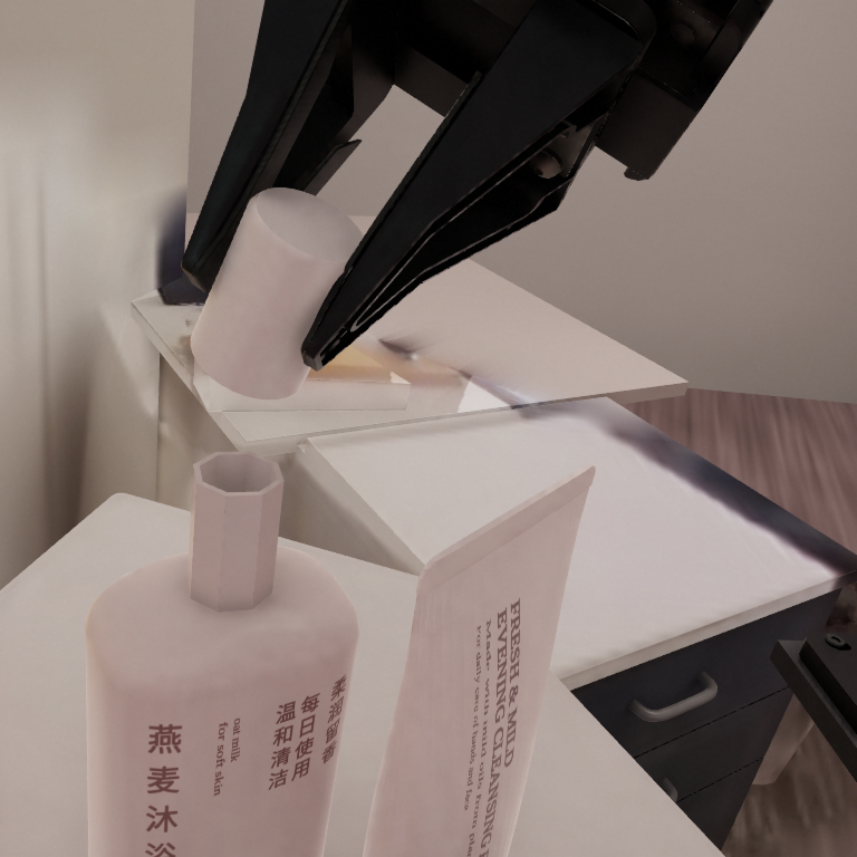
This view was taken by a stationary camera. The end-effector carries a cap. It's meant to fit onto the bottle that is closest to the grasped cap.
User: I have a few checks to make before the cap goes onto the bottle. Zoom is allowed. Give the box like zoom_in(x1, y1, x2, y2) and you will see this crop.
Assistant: zoom_in(0, 140, 500, 640)
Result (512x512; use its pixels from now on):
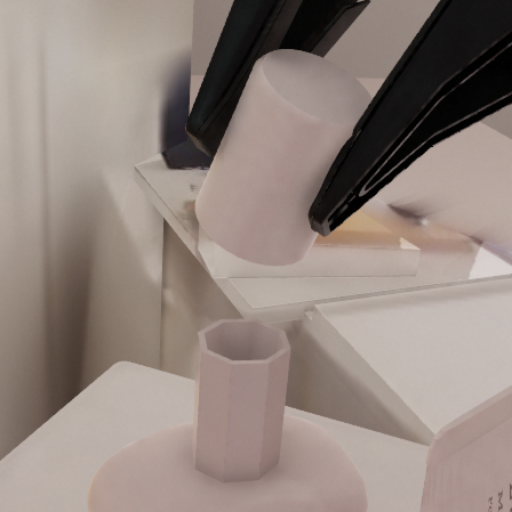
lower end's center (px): (255, 222)
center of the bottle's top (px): (244, 340)
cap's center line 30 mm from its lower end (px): (307, 111)
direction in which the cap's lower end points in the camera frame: [-0.46, 0.67, 0.58]
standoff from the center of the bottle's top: 26.5 mm
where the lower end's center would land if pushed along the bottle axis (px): (246, 329)
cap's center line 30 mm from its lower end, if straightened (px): (265, 84)
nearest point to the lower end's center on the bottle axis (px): (252, 231)

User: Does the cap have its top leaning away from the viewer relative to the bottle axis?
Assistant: no

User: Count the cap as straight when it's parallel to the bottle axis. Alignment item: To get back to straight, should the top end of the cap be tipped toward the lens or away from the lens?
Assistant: The top end should be tipped 16° away from the lens.

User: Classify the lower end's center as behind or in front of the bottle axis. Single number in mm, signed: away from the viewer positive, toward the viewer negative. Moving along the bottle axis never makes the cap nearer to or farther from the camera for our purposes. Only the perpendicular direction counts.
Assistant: 4.9

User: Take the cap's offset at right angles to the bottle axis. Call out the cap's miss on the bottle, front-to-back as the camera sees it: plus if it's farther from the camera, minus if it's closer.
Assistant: +4.9 mm
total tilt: 22°
